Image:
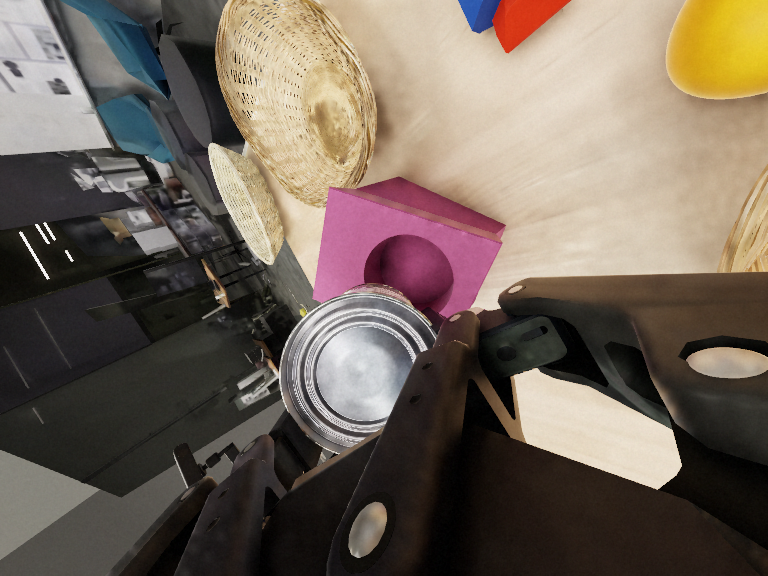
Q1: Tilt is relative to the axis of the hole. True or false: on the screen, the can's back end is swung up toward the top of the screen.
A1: True
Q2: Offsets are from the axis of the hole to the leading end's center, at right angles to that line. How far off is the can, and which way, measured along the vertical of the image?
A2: 29 mm toward the bottom
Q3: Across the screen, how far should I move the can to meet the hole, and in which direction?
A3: 16 mm to the right
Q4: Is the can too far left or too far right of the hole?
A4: left
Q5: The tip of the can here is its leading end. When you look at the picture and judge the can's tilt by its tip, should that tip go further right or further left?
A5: The tip should go further right.
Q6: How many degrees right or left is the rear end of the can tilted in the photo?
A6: 19° right.
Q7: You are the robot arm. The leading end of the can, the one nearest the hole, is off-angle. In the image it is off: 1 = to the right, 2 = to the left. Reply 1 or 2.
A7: 2
